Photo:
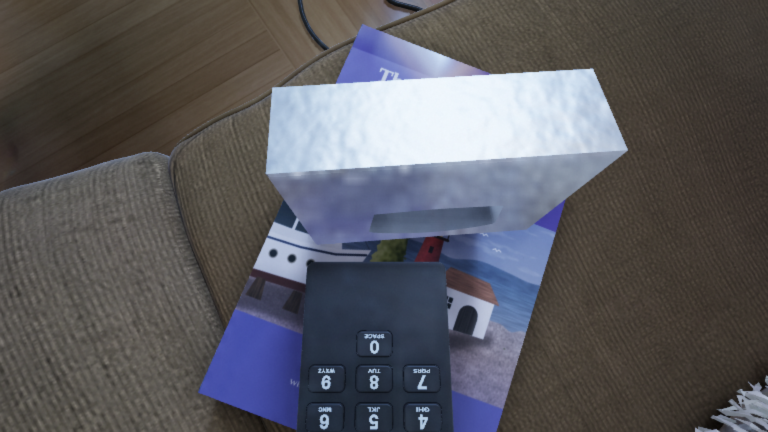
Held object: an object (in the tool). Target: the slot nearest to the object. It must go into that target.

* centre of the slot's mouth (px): [434, 221]
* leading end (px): [377, 263]
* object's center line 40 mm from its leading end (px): [376, 393]
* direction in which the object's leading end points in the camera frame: [0.00, -0.96, 0.27]
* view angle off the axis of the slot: 70°
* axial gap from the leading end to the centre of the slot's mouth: 15 mm
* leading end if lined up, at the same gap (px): [439, 260]
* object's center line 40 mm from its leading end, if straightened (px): [385, 395]
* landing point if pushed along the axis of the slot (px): [374, 223]
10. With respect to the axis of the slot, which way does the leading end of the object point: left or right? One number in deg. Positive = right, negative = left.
5
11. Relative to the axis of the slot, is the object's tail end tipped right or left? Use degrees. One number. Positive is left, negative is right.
5
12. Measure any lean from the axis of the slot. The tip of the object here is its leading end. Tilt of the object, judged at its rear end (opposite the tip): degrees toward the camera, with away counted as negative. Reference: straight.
-5°
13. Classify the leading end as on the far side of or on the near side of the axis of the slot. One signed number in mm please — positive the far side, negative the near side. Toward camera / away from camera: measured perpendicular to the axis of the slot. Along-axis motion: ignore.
-4
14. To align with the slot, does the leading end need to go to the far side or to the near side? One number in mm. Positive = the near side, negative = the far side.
-4
